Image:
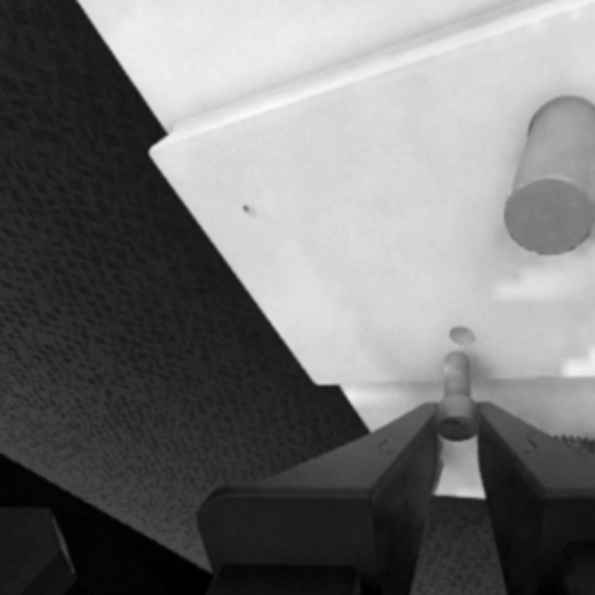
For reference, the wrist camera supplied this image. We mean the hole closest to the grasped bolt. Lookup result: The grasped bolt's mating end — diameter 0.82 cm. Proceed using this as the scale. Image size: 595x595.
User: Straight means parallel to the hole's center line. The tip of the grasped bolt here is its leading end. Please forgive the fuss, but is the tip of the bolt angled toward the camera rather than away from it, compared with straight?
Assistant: No
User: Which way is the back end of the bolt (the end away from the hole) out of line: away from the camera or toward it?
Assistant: Toward it
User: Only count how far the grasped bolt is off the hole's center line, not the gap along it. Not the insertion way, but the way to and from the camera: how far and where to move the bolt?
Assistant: 2.0 mm closer to the camera
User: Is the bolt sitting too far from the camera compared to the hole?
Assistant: Yes
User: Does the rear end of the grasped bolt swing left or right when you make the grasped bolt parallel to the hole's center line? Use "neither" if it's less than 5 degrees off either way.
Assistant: Left
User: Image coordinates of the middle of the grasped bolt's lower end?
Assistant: [456, 359]
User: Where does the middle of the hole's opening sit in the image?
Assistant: [462, 336]
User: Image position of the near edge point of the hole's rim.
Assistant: [465, 327]
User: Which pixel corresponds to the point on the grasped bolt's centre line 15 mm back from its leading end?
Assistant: [457, 394]
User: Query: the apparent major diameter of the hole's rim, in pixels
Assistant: 26
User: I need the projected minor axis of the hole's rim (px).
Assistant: 18
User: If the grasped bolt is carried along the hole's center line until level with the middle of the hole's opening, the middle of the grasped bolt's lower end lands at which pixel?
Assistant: [462, 341]
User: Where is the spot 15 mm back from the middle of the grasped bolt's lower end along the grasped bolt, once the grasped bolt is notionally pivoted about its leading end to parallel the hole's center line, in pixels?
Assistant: [445, 393]
